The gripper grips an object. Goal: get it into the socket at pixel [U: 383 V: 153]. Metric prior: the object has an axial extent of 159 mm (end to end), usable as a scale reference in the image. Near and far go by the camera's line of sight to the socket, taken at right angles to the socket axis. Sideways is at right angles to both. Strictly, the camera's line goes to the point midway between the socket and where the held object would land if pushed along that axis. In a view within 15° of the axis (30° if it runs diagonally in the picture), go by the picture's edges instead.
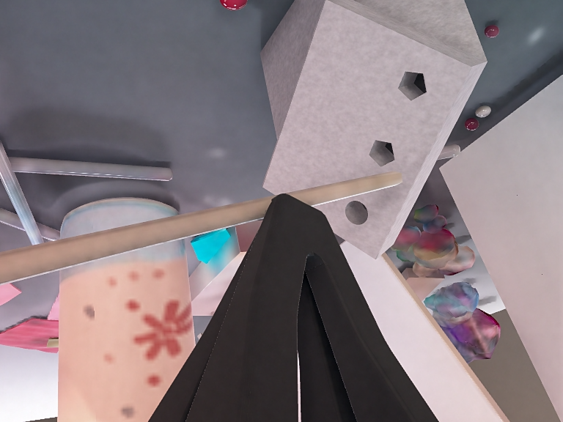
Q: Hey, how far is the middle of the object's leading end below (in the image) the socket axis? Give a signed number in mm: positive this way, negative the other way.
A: 9.4

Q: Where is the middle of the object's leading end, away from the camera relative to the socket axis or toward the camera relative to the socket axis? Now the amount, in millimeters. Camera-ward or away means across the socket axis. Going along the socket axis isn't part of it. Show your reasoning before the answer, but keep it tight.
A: Leading end at [398, 178], socket at [383, 153]
Gap along the axis ≈ 8.7 mm
Pushed straight in, it lands at [409, 171]
Its miss has a component of 13.0 px toward the camera
Scale that way ≈ 2.8 px/mm
Offset = 13.0 / 2.8 = 4.6 mm
Final answer: 4.6 mm toward

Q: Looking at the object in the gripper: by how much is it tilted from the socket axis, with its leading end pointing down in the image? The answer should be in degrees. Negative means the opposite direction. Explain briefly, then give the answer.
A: Leading end at [398, 178]
50 mm back along its center line: [307, 199]
If it were straight, that would be at [320, 229]
The difference has a component of 32.4 px up in the image
At about 4.09 px/mm, that's 32.4 / 4.09 = 7.9 mm
Its tail end leans asin(7.9 / 50) = 9° that way, so its leading end points down in the image
Final answer: 9

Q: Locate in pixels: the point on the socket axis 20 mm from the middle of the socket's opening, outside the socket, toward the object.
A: [356, 167]

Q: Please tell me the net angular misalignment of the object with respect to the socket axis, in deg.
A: 9
